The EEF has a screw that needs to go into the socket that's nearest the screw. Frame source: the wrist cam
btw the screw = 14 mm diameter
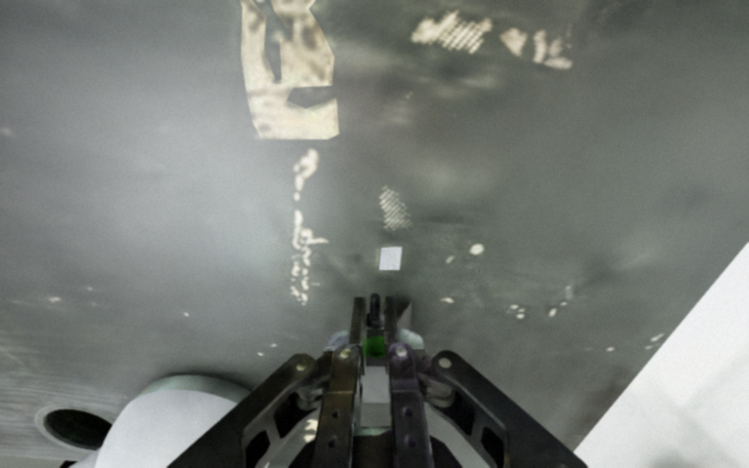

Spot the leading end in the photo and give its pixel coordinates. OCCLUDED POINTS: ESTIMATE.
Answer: (374,325)
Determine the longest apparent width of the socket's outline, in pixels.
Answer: 23 px
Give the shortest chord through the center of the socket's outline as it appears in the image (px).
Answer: 19 px
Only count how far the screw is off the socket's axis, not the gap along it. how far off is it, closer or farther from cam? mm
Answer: farther, 2 mm
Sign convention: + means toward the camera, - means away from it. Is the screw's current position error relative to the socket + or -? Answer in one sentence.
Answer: The error is -.
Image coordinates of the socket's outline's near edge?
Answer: (377,356)
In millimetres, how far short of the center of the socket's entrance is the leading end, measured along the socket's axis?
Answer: 15 mm
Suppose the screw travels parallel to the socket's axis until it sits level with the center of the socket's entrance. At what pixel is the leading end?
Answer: (374,343)
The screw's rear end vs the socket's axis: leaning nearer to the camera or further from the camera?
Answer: Further
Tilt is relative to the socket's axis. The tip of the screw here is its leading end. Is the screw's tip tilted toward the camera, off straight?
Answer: Yes.
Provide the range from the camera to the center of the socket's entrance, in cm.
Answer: 18.8 cm
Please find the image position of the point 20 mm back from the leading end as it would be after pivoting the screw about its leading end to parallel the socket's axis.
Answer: (374,299)
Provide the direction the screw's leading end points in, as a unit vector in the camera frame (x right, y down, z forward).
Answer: [-0.02, 0.93, 0.37]
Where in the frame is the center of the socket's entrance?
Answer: (377,346)
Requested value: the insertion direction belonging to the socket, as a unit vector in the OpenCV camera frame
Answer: [0.01, 0.90, 0.44]
